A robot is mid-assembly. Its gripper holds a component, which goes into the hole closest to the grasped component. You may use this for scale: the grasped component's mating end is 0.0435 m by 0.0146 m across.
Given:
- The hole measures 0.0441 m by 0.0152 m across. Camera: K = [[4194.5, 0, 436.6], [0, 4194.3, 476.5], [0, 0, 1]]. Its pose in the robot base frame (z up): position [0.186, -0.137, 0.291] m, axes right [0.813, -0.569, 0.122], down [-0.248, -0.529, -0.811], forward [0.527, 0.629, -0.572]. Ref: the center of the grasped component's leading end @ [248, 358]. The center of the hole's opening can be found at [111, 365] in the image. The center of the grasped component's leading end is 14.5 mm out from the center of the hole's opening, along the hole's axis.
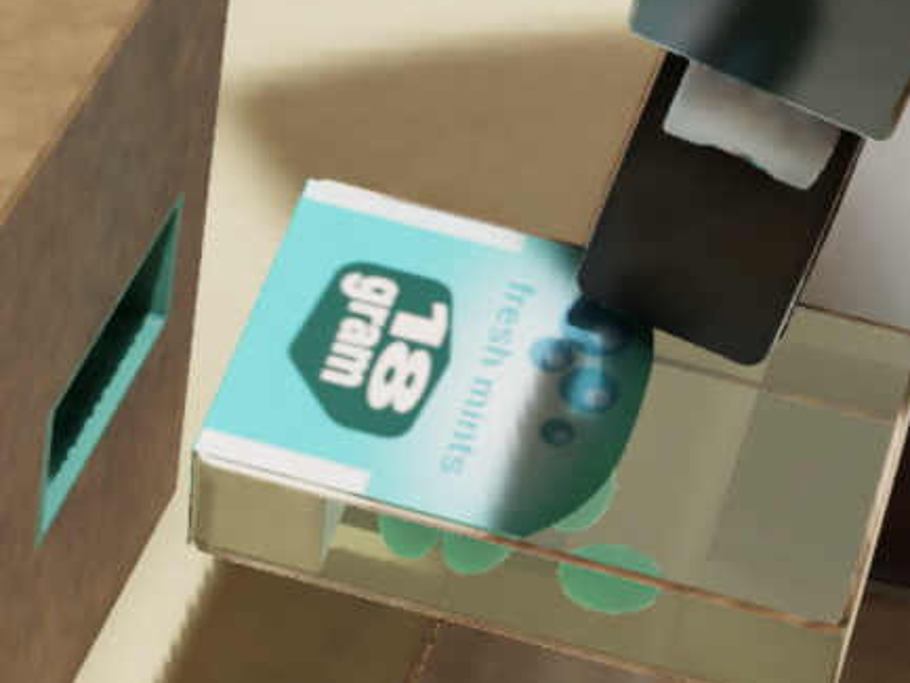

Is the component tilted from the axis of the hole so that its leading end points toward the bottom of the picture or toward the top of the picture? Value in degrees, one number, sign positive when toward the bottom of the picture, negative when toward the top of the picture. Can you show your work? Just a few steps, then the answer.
Leading end at [248, 358]
50 mm back along its center line: [707, 474]
If it were straight, that would be at [708, 469]
The difference has a component of 5.5 px toward the bottom of the picture
At about 9.6 px/mm, that's 5.5 / 9.6 = 0.6 mm
Its back end leans asin(0.6 / 50) = 1° that way, so its leading end points toward the top of the picture
=> -1

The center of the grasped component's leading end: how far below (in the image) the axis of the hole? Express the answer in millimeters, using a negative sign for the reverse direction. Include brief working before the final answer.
Leading end at [248, 358], hole at [111, 365]
Gap along the axis ≈ 14.5 mm
Pushed straight in, it lands at [118, 327]
Its miss has a component of 38.4 px toward the top of the picture
Scale that way ≈ 9.41 px/mm
Offset = 38.4 / 9.41 = 4.1 mm
=> -4.1

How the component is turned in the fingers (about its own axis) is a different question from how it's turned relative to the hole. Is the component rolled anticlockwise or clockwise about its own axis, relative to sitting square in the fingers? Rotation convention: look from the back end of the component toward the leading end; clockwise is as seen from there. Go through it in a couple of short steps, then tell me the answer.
Across its leading end, its midline runs from [186, 505] to [307, 221]
Square in the fingers, that would run from [190, 463] to [303, 262]
So it's rolled about 16° anticlockwise
=> Anticlockwise

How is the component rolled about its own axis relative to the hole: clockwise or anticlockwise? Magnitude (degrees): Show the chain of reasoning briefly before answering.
Across its leading end, its midline runs from [186, 505] to [307, 221]
Matched to the hole, that would run from [189, 466] to [303, 259]
So it's rolled about 14° anticlockwise
=> Anticlockwise, 14°

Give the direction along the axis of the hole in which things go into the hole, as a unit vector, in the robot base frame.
[-0.66, 0.75, 0.00]

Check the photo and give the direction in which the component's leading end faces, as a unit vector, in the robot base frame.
[-0.65, 0.76, 0.01]

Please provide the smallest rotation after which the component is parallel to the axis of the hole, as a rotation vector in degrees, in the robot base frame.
[0, 0, 0]

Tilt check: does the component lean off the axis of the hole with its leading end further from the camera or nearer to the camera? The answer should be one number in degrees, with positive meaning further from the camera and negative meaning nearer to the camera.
0

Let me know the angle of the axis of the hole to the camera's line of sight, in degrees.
78°

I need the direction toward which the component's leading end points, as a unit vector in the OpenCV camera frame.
[-0.96, -0.25, 0.13]
